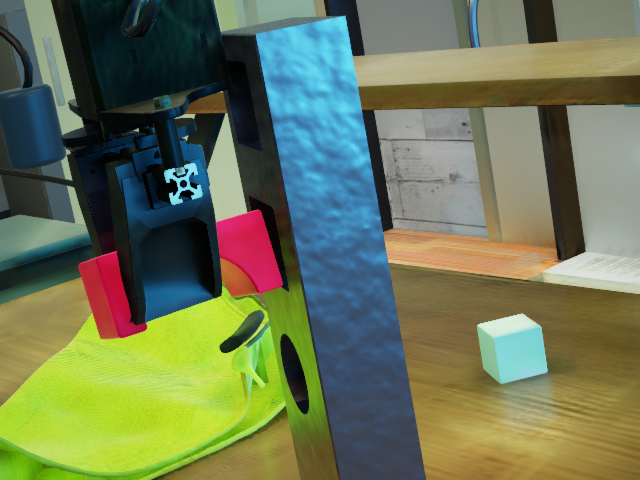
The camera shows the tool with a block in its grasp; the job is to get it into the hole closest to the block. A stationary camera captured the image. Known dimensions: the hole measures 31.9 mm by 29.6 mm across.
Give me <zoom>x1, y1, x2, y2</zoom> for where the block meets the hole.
<zoom>30, 130, 340, 440</zoom>
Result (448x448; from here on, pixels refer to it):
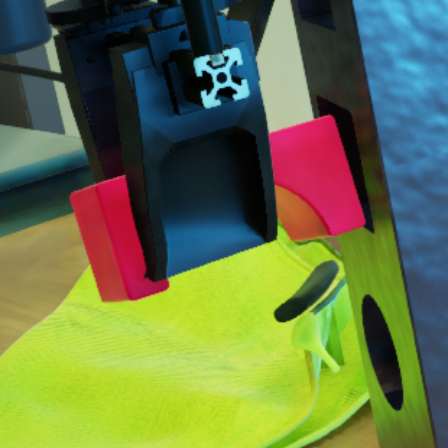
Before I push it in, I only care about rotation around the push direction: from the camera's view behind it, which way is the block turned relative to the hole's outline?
Counterclockwise
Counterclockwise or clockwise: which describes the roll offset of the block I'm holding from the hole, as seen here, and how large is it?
Counterclockwise, 13°.
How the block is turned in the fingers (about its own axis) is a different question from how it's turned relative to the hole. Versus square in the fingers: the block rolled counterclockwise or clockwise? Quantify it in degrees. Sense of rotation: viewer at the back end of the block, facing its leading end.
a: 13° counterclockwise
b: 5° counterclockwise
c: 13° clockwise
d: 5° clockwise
a
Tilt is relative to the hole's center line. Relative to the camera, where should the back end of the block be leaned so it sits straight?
Away from the camera
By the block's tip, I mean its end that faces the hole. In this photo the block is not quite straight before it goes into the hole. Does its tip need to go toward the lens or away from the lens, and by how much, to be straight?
Toward the lens, 7°
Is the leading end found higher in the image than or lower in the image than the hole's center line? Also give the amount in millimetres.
Lower, 1.8 mm
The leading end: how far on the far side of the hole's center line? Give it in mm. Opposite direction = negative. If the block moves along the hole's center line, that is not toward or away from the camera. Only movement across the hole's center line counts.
3.4
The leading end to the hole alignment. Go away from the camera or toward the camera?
Toward
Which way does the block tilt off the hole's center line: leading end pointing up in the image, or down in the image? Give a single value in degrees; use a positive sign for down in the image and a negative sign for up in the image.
-3
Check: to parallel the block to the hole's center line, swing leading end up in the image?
No
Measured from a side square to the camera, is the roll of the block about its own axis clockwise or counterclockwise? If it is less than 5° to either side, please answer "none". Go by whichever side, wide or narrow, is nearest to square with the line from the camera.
none
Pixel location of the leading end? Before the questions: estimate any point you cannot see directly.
(329, 174)
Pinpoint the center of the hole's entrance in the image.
(344, 163)
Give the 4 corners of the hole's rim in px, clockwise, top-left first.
(315, 94), (351, 112), (375, 235), (338, 209)
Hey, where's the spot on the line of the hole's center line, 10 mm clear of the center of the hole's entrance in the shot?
(304, 173)
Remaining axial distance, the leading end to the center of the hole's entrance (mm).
3.4 mm
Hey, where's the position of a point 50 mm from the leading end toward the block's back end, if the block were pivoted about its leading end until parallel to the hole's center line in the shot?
(126, 226)
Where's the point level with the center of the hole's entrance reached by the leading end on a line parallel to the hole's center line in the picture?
(343, 171)
